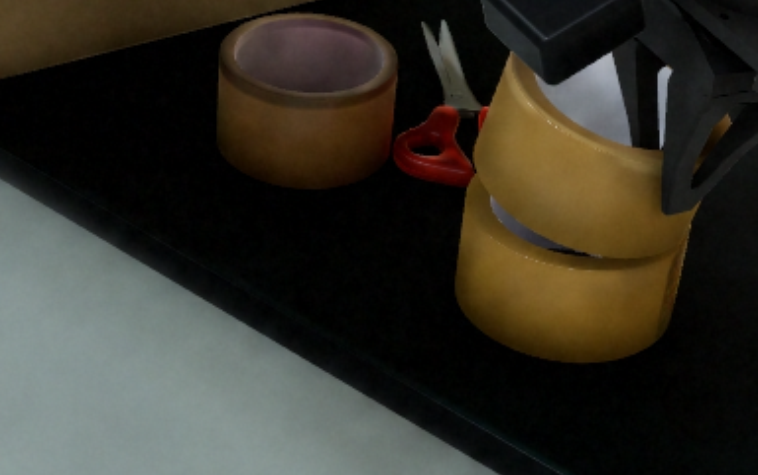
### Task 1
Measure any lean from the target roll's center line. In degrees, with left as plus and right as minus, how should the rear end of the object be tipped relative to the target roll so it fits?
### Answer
+12°
